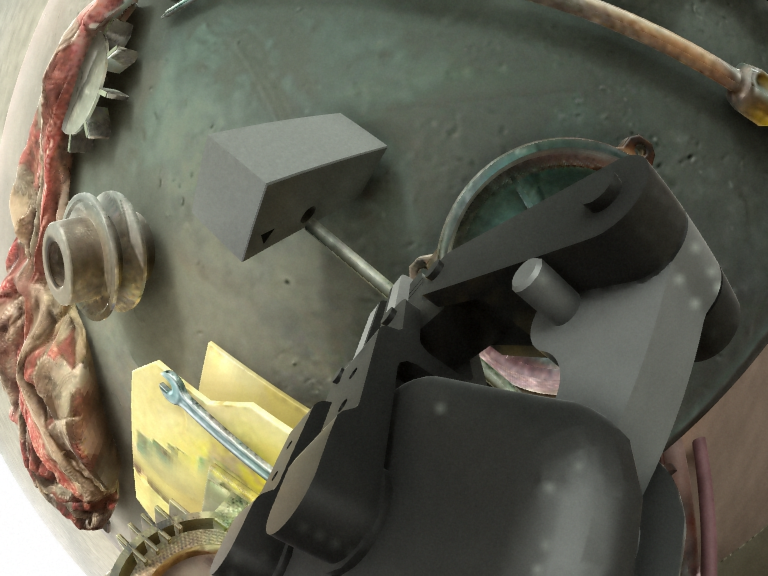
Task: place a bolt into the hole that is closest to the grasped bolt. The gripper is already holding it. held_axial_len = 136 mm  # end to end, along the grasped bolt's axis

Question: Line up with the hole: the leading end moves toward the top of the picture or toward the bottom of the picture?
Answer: up
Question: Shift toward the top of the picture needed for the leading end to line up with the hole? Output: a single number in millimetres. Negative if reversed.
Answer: 2
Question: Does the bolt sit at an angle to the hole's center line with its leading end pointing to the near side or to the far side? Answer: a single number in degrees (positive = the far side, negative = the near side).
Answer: -1
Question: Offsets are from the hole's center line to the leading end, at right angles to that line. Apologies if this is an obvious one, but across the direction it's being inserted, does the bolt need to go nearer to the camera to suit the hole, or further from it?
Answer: nearer
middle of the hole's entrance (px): (308, 214)
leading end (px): (309, 224)
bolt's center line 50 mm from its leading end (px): (407, 306)
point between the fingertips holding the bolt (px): (408, 316)
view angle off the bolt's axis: 72°
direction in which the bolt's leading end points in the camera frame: [-0.77, -0.64, 0.04]
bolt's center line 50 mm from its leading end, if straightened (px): (407, 306)
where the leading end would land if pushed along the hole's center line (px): (307, 222)
